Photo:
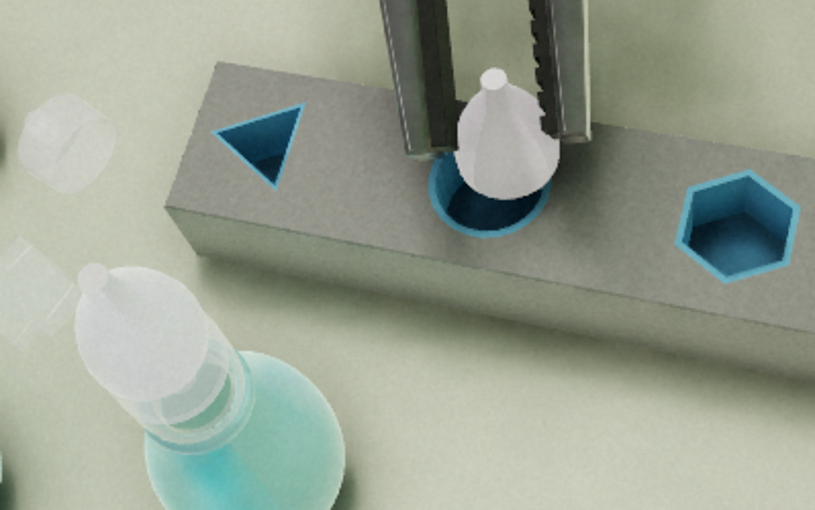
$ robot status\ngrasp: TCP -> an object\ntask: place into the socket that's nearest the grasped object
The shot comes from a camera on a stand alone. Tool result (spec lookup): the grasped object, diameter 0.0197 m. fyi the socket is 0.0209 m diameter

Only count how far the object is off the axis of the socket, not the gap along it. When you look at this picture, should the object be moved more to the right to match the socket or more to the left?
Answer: left
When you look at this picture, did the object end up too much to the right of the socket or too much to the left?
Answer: right
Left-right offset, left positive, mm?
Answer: -5 mm
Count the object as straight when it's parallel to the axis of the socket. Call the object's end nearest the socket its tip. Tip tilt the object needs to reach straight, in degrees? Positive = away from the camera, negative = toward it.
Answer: +3.9°
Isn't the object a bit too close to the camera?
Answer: No
